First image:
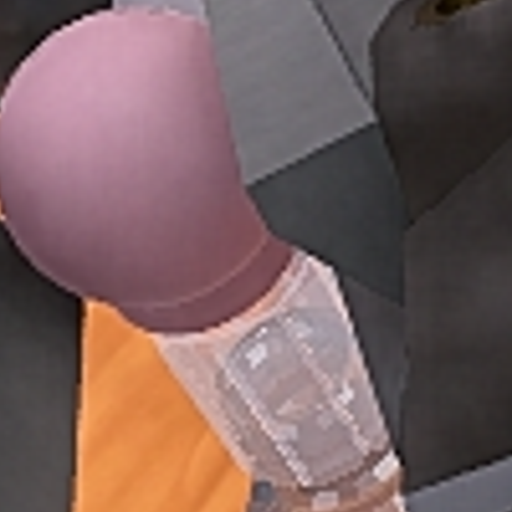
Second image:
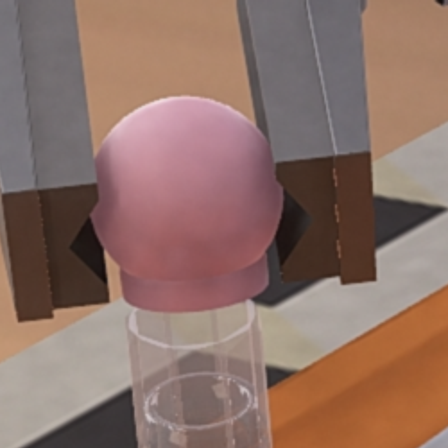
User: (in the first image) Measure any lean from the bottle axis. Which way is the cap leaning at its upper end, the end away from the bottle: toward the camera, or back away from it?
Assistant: Toward the camera

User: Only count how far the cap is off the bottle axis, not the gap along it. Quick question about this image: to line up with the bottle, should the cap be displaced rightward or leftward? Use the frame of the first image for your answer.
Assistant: It should be displaced rightward.

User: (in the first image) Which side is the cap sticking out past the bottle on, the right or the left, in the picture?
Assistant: left

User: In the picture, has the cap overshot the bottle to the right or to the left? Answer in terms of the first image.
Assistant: It has overshot to the left.
